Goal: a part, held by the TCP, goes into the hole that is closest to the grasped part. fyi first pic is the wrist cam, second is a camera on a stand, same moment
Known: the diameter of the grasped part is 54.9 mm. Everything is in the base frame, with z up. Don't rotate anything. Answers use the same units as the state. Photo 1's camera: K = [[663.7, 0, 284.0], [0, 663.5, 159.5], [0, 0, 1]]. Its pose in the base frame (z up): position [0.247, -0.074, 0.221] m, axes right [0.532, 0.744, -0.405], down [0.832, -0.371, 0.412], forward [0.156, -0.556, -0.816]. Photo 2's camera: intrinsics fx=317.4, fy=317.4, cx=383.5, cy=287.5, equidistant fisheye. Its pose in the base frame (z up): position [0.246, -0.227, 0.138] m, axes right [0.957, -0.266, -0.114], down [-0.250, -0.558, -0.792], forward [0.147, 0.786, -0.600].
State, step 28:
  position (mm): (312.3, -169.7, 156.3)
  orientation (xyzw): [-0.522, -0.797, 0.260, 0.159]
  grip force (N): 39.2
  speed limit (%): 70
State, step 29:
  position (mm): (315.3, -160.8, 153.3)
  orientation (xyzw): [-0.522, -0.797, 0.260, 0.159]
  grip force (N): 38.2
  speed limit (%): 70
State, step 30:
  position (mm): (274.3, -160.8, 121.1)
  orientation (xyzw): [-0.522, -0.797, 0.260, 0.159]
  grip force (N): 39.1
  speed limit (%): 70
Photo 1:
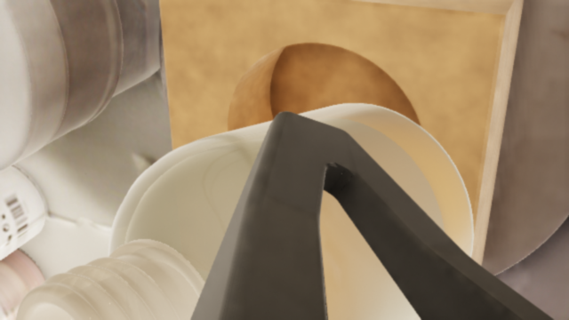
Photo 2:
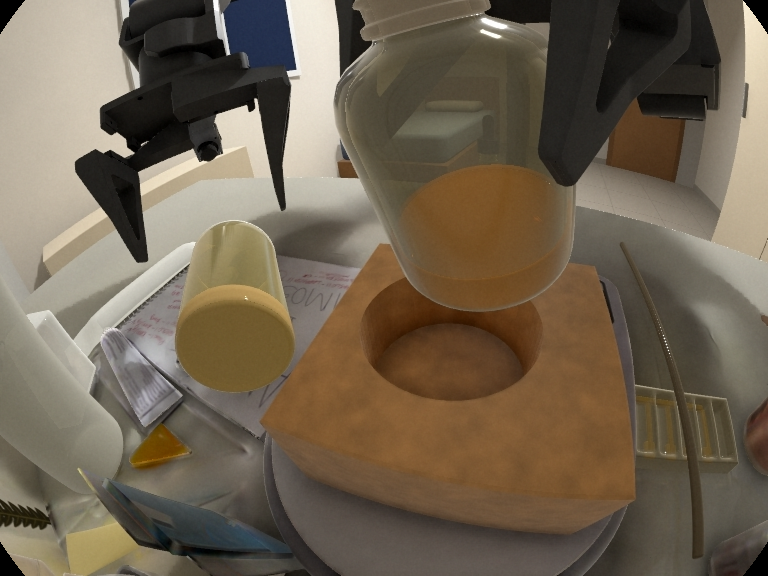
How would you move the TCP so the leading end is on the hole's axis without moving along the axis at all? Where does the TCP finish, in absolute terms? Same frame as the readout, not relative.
(257.1, -172.3, 121.1)

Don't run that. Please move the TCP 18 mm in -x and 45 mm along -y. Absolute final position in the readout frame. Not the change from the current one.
(256.3, -205.8, 121.1)
